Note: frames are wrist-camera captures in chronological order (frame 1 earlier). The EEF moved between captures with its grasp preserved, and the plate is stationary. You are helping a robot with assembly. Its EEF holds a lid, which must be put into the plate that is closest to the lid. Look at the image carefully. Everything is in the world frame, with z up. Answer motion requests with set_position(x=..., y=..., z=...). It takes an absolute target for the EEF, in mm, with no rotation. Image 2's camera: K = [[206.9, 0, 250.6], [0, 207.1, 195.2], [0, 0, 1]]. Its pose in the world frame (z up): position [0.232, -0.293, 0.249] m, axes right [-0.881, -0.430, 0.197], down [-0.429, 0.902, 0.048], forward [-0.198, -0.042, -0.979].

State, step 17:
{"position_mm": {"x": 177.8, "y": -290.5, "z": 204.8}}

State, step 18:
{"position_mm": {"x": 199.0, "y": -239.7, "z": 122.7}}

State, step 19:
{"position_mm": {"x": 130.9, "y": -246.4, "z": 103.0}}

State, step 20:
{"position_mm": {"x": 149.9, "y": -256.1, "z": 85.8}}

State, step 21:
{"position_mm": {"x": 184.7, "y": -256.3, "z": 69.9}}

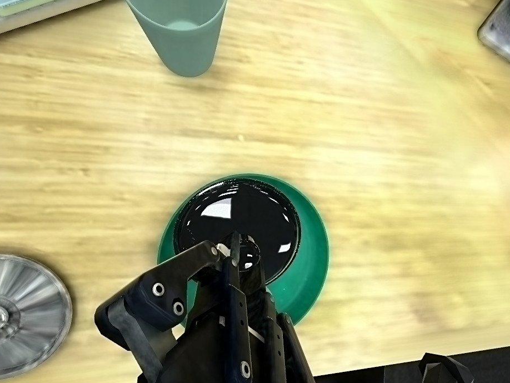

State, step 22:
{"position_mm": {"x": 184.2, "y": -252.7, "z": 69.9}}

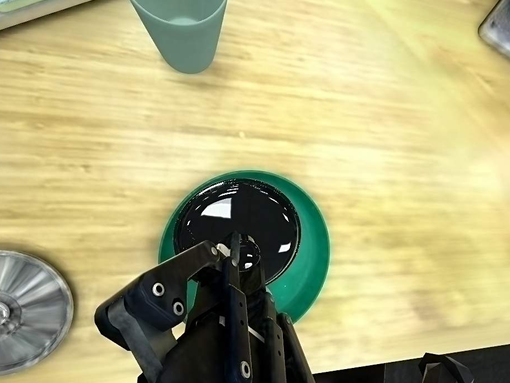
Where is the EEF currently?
{"x": 184.2, "y": -252.7, "z": 69.9}
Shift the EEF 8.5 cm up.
set_position(x=184.2, y=-252.7, z=154.9)
